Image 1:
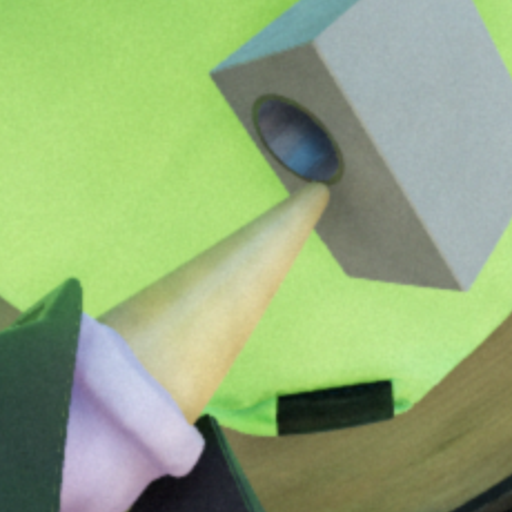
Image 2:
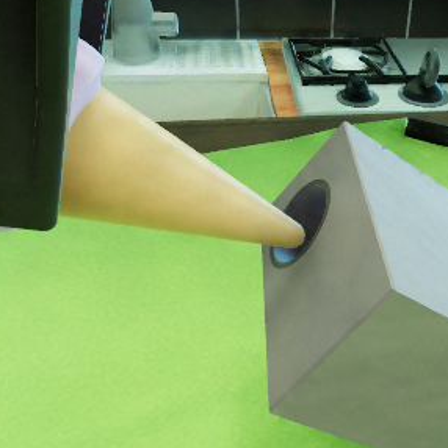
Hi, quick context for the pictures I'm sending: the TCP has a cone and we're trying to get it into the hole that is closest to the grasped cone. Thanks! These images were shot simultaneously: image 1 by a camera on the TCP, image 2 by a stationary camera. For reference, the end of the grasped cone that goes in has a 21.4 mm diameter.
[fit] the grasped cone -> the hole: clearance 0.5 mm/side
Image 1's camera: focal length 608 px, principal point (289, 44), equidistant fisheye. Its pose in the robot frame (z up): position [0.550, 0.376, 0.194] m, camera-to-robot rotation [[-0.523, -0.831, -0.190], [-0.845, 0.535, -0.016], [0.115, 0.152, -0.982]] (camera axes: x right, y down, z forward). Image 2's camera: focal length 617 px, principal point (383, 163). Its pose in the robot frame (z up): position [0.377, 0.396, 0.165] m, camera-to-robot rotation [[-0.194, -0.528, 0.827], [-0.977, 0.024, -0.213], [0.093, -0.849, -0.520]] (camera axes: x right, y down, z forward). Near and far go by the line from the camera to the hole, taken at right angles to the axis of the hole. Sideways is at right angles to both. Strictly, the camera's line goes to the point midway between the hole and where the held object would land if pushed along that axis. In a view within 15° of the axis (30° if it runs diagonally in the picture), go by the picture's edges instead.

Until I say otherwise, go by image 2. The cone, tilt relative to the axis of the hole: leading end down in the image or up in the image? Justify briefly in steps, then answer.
Leading end at (302, 239)
50 mm back along its center line: (95, 157)
If it were straight, that would be at (106, 136)
The difference has a component of 23.8 px down in the image
At about 4.99 px/mm, that's 23.8 / 4.99 = 4.8 mm
Its rear end leans asin(4.8 / 50) = 6° that way, so its leading end points up in the image
So: Up
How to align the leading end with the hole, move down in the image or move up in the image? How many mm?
3.2 mm up
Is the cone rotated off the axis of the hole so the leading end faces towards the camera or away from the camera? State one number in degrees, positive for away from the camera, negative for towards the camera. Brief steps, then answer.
If it were straight, the cone would be seen about 64° from end-on
It's seen about 65° from end-on
Its rear end leans 65 - 64 = 1° away from the camera, so its leading end points towards the camera
So: -1
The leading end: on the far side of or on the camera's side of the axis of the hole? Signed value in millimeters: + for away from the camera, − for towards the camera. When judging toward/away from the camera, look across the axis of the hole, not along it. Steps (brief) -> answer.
Image 2: leading end at (302, 239), hole at (299, 222)
Image 1: leading end at (324, 186), hole at (296, 141)
Let g be the gap along the axis, d the offset away from image 2's camera, and s the offset downward in image 2
s ≈ 3.2 mm
In image 2 it looks -2.8 mm out along the axis: 0.91 g + 0.42 d = -2.8
In image 1 it looks 11.4 mm across the axis (right is positive): -0.99 d + 0.14 s = 11.4
Solving: g = 2.0 mm, d = -11.1 mm
So: -11.1
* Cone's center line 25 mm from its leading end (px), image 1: (247, 265)
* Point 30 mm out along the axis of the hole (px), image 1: (203, 232)
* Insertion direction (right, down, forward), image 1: [0.62, -0.52, 0.59]
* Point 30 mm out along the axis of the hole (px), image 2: (197, 168)
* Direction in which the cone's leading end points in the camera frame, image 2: [0.79, 0.39, 0.48]
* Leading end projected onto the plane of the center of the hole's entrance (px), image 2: (309, 242)
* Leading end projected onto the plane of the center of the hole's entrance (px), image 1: (329, 180)
